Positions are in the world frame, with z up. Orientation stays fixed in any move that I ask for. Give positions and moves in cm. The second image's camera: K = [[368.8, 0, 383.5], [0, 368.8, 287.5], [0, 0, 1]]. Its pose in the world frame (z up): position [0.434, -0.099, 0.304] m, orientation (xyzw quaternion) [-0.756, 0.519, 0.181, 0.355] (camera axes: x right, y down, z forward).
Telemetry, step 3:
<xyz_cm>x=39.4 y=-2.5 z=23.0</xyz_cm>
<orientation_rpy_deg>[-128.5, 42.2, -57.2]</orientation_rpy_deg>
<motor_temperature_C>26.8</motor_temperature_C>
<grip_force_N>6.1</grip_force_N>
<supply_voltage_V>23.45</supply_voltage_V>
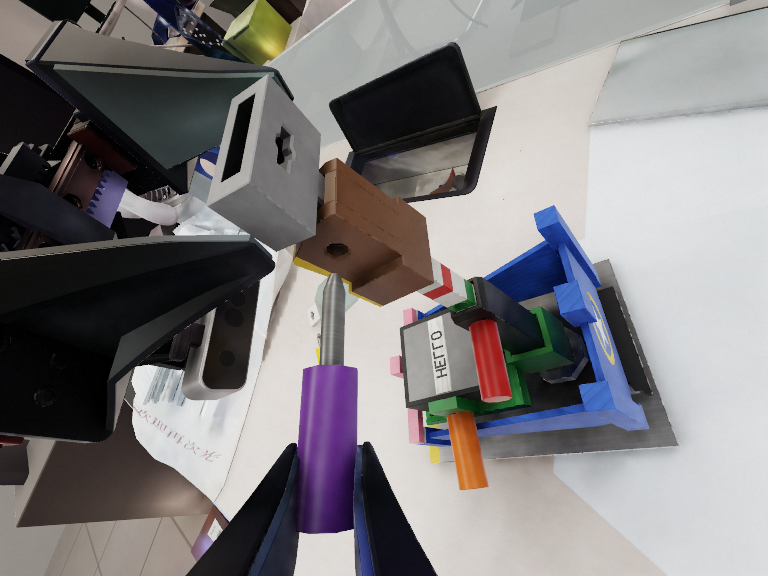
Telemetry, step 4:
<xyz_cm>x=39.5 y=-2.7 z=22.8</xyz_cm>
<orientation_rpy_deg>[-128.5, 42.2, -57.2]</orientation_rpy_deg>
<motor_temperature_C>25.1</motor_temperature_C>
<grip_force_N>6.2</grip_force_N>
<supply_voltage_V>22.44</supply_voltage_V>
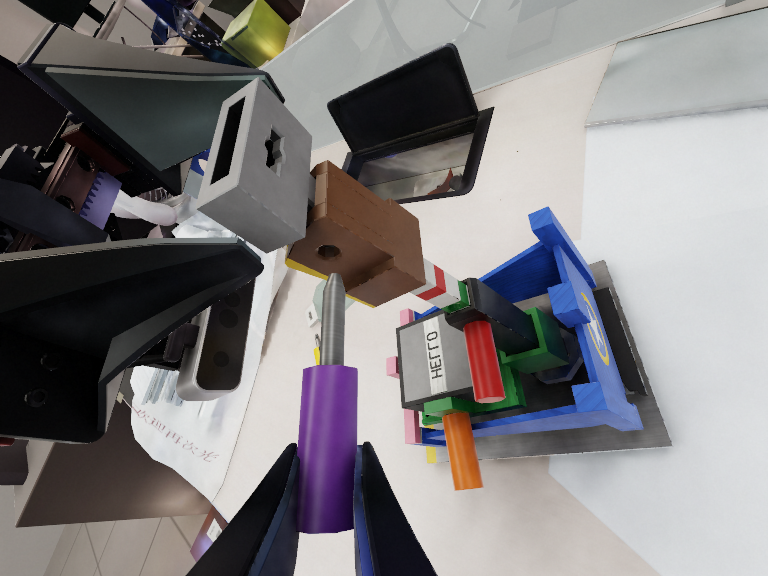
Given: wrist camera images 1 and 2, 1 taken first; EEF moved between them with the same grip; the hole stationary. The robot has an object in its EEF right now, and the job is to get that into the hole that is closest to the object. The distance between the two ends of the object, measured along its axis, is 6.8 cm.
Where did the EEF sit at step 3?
x=39.4 y=-2.5 z=23.0
